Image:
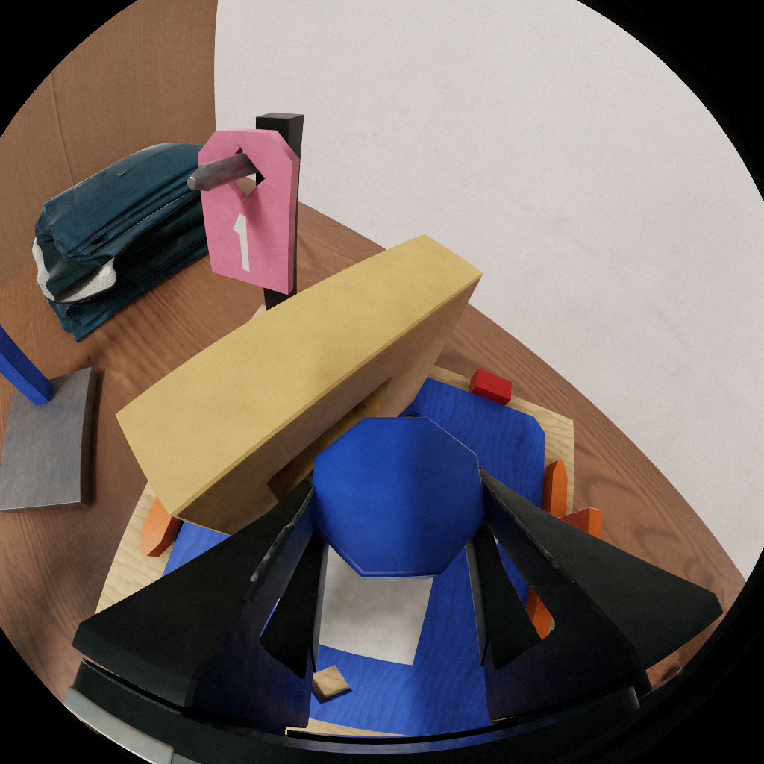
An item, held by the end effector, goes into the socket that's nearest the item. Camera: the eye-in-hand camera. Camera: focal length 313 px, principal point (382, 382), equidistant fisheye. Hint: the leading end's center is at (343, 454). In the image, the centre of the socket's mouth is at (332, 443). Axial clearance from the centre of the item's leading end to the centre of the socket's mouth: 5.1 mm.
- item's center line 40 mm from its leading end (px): (444, 543)
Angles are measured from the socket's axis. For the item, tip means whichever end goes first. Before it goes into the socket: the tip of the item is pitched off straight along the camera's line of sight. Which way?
Away from the lens
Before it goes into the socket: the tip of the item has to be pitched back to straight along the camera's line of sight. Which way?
Toward the lens
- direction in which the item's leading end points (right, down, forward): [-0.72, -0.55, 0.43]
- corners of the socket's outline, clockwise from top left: (265, 482), (393, 373), (375, 417), (279, 503)
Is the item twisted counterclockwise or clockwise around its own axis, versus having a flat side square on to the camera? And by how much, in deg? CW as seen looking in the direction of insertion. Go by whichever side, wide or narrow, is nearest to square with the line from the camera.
clockwise, 14°
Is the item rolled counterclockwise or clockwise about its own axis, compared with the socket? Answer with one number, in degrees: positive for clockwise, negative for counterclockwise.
-3
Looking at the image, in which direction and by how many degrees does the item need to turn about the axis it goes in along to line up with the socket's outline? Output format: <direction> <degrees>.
clockwise 3
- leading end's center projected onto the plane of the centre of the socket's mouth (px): (332, 443)
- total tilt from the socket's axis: 12°
